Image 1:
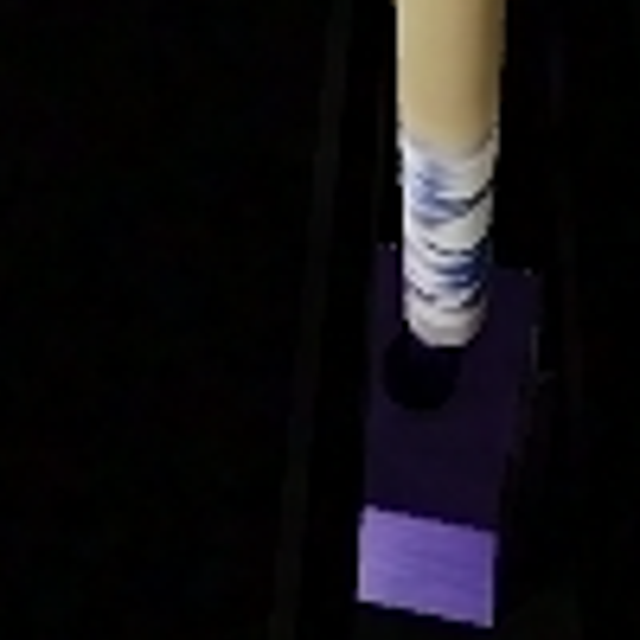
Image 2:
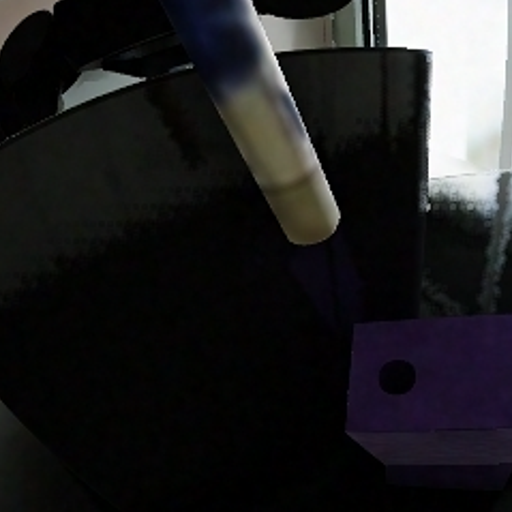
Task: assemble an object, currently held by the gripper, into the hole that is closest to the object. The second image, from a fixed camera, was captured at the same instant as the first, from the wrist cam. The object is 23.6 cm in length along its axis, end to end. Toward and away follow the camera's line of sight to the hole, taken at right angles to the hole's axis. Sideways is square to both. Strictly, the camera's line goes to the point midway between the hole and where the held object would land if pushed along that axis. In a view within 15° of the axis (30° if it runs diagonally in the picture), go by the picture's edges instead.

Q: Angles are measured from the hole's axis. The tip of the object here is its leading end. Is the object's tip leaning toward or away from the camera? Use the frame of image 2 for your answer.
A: It's leaning toward the camera.
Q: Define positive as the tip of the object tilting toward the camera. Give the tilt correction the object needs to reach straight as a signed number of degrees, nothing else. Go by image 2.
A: -4.9
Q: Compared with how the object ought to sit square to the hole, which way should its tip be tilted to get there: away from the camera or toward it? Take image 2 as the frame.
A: Away from the camera
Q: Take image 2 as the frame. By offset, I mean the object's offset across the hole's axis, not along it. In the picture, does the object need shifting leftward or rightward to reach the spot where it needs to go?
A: It needs shifting rightward.
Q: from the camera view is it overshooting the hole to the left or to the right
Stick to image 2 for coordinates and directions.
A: to the left
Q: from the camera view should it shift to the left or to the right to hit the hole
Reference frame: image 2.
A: to the right
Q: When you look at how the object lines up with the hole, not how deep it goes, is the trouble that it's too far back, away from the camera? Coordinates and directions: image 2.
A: Yes
